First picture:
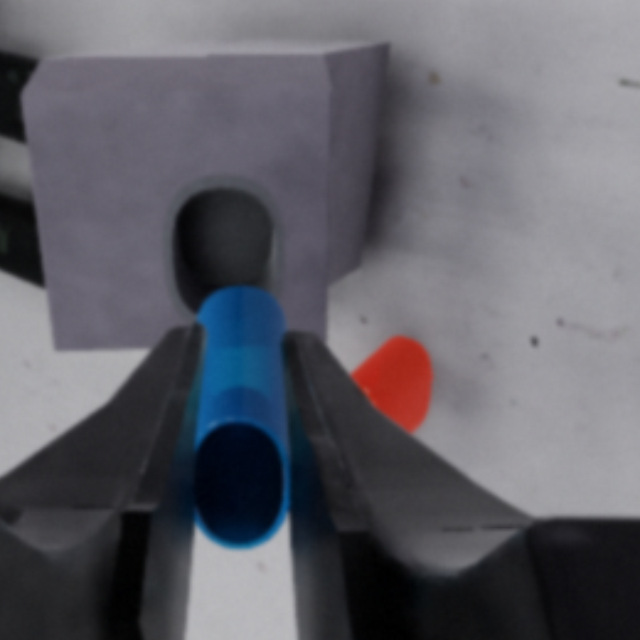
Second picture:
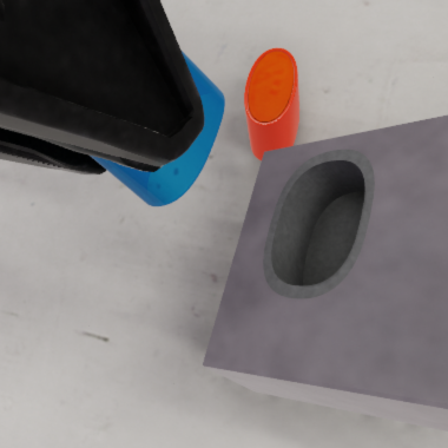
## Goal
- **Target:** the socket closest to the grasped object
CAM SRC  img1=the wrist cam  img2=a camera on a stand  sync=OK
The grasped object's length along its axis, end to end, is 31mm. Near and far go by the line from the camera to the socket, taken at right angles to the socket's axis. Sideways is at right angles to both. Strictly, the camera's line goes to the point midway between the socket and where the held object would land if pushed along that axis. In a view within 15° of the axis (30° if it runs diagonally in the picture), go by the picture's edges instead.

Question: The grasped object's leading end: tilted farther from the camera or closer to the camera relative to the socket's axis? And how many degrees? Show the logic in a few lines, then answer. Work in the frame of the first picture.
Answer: Leading end at (241, 350)
30 mm back along its center line: (238, 482)
If it were straight, that would be at (242, 476)
The difference has a component of 6.1 px farther from the camera
At about 5.32 px/mm, that's 6.1 / 5.32 = 1.1 mm
Its back end leans asin(1.1 / 30) = 2° that way, so its leading end points closer to the camera
Answer: 2° closer
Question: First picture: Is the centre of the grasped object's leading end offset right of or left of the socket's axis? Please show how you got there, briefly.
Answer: Leading end at (241, 350), socket at (224, 257)
Gap along the axis ≈ 40.8 mm
Pushed straight in, it lands at (241, 234)
Its miss has a component of 17.0 px right
Scale that way ≈ 4.7 px/mm
Offset = 17.0 / 4.7 = 3.6 mm
Answer: Right
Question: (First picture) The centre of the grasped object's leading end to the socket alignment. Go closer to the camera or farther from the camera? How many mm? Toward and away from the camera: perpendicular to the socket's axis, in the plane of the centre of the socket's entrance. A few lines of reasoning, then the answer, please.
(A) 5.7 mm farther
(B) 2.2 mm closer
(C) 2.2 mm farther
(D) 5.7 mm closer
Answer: The first picture: leading end at (241, 350), socket at (224, 257)
The second picture: leading end at (184, 146), socket at (316, 220)
Let g be the gap along the axis, d the offset away from the first picture's camera, and s the offset to the right in the first picture
s ≈ 3.6 mm
In the first picture it looks 15.9 mm out along the axis: 0.51 g + 0.86 d - 0.02 s = 15.9
In the second picture it looks 6.7 mm across the axis (down is positive): -0.79 d + 0.61 s = 6.7
Solving: g = 40.9 mm, d = -5.7 mm
Answer: A
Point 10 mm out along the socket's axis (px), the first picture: (223, 282)
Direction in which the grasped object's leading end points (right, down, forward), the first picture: [-0.01, -0.47, 0.88]
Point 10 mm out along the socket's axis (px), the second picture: (293, 199)
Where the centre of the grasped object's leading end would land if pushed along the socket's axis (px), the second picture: (297, 242)
